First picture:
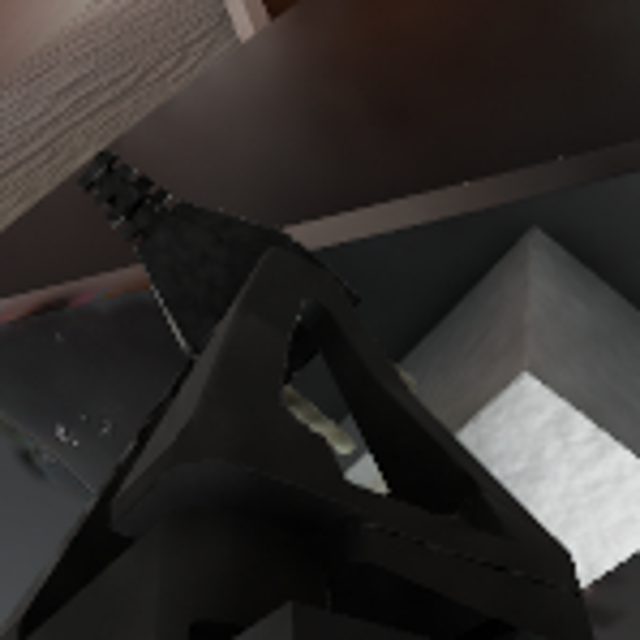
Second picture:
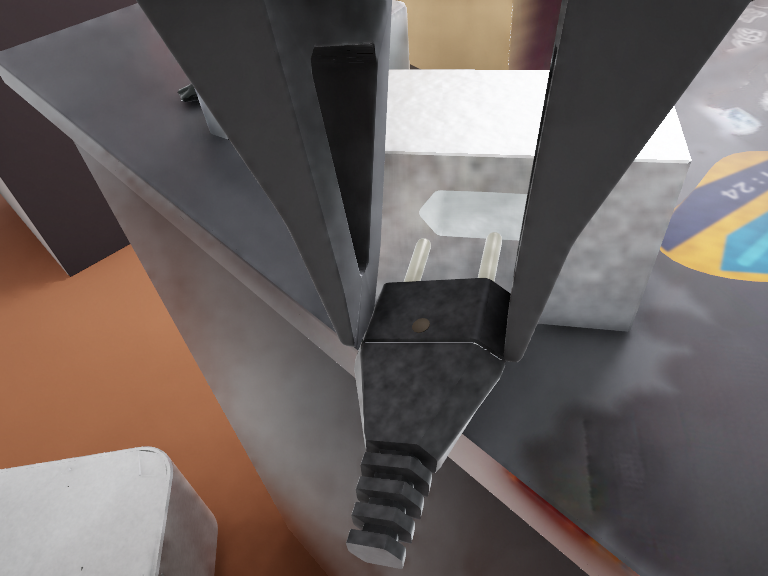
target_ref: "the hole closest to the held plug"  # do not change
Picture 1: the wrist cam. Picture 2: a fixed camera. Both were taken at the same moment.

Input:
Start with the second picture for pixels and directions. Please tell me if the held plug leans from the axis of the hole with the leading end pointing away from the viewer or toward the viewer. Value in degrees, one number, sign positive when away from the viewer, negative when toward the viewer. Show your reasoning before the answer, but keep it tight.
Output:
Leading end at [459, 237]
50 mm back along its center line: [415, 402]
If it were straight, that would be at [433, 401]
The difference has a component of 5.3 px away from the viewer
At about 2.65 px/mm, that's 5.3 / 2.65 = 2.0 mm
Its rear end leans asin(2.0 / 50) = 2° that way, so its leading end points toward the viewer
Answer: -2

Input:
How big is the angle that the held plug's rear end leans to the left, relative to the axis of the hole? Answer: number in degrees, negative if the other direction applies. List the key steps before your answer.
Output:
Leading end at [459, 237]
50 mm back along its center line: [415, 402]
If it were straight, that would be at [433, 401]
The difference has a component of 17.9 px to the left
At about 4.97 px/mm, that's 17.9 / 4.97 = 3.6 mm
Its rear end leans asin(3.6 / 50) = 4° that way, so its leading end points to the right
Answer: 4

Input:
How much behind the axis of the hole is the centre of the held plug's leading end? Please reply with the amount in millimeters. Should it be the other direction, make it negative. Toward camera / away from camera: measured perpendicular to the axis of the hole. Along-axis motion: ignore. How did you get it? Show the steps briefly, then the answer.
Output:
The second picture: leading end at [459, 237], hole at [486, 216]
The first picture: leading end at [382, 422], hole at [374, 462]
Let g be the gap along the axis, d the offset away from the second picture's camera, and s the offset to the right in the second picture
s ≈ -6.1 mm
In the second picture it looks 6.1 mm out along the axis: 0.63 g + 0.78 d + 0.03 s = 6.1
In the first picture it looks 3.5 mm out along the axis: 0.96 g + 0.2 d + 0.19 s = 3.5
Solving: g = 3.8 mm, d = 5.0 mm
Answer: 5.0
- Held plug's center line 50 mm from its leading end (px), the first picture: [202, 264]
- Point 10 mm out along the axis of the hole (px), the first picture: [337, 435]
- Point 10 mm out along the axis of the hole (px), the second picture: [483, 241]
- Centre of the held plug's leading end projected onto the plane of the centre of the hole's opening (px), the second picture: [460, 228]
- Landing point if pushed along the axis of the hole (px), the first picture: [396, 432]

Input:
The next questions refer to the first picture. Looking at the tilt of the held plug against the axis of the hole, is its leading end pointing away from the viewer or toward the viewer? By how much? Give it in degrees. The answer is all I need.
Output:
Away, 1°
